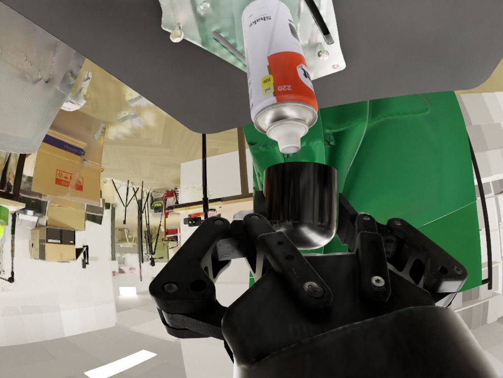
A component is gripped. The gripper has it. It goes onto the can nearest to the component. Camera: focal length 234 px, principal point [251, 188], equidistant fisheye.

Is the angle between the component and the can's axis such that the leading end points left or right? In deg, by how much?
8.4° right
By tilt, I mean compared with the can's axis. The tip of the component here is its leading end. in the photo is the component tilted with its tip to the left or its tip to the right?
right
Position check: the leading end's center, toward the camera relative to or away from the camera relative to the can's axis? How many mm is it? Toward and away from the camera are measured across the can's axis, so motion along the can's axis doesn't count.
2 mm away
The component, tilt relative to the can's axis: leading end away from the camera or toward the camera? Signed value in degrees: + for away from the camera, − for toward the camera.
0.0
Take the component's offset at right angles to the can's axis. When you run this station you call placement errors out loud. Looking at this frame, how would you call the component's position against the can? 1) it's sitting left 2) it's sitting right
2
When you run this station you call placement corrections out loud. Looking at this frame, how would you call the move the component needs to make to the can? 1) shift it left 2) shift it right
1
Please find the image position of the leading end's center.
[301, 173]
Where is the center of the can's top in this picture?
[290, 150]
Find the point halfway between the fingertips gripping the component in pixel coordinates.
[297, 201]
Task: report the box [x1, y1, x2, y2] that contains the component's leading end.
[264, 161, 338, 182]
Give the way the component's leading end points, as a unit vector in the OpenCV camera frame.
[0.07, -0.98, 0.20]
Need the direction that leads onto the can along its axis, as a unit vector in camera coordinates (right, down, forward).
[-0.08, -0.97, 0.24]
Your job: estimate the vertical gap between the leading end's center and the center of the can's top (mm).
18
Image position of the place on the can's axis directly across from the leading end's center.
[293, 173]
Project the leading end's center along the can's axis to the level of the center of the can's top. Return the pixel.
[297, 149]
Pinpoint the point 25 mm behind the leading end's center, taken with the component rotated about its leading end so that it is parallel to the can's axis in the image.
[305, 208]
